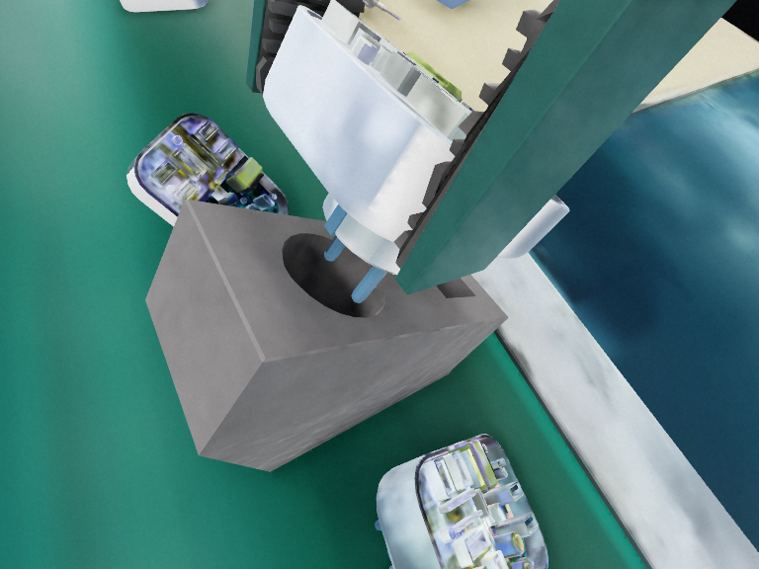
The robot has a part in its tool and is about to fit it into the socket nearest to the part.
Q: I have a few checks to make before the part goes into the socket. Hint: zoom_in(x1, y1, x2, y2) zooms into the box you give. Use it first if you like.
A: zoom_in(80, 0, 510, 430)
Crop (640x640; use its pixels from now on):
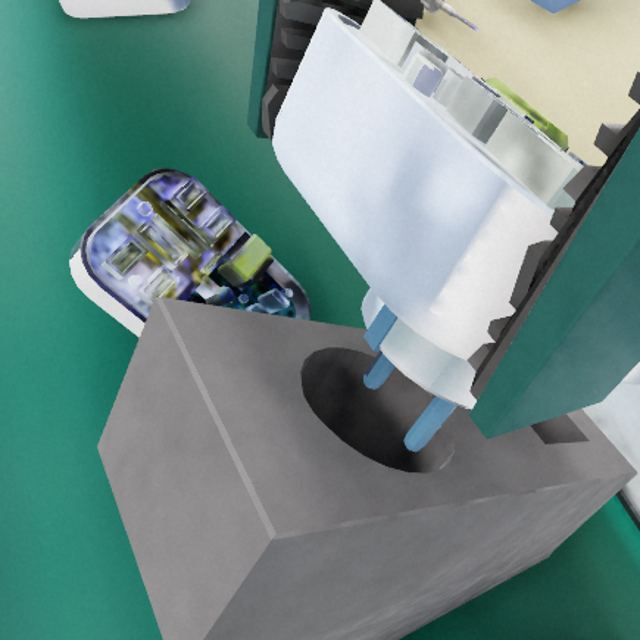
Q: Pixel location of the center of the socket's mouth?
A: (382, 406)
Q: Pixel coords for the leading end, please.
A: (388, 415)
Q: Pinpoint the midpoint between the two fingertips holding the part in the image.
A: (412, 246)
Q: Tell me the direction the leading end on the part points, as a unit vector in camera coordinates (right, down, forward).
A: [-0.56, 0.68, 0.47]
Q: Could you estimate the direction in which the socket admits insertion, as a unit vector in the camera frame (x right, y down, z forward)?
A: [-0.55, 0.69, 0.48]
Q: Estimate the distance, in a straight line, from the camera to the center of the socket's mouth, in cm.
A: 13.2 cm
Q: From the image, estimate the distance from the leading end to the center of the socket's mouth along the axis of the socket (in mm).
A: 1.1
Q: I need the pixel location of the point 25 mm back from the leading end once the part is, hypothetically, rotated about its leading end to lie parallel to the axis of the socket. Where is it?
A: (450, 329)
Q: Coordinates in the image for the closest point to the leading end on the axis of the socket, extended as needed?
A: (384, 402)
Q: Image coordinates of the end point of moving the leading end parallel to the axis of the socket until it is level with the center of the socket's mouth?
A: (386, 419)
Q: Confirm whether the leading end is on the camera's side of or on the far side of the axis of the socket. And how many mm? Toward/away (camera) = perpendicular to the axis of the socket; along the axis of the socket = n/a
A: 3.6 mm to the camera's side
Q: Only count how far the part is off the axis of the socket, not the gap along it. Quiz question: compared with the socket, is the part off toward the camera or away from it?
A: Toward it
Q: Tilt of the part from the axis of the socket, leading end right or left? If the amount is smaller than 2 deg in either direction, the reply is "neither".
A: neither
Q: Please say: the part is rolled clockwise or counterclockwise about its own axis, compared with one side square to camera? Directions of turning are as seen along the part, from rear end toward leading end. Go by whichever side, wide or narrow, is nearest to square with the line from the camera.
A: clockwise
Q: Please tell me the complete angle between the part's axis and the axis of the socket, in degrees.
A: 0
